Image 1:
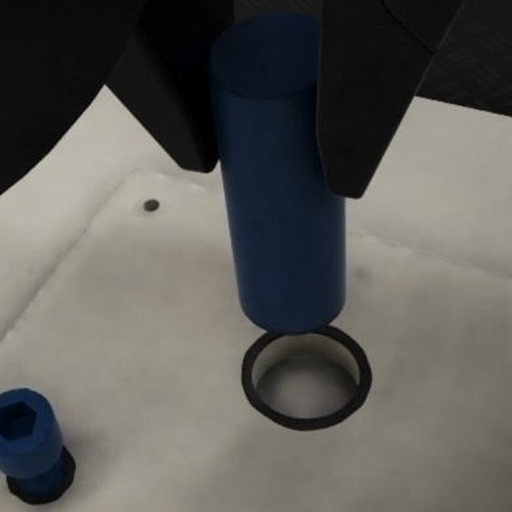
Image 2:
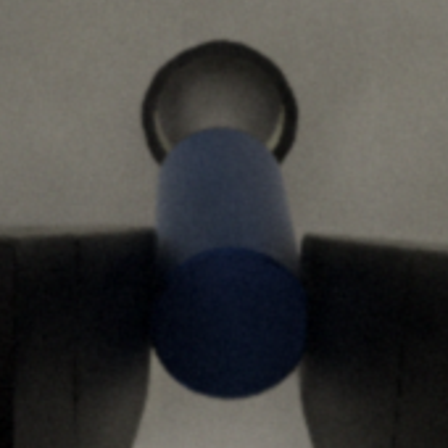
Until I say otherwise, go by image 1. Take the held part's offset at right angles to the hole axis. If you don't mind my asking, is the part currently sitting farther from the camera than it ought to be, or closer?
closer
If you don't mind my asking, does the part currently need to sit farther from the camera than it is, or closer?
farther
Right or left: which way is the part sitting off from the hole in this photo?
left
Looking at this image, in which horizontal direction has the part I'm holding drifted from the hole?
To the left.
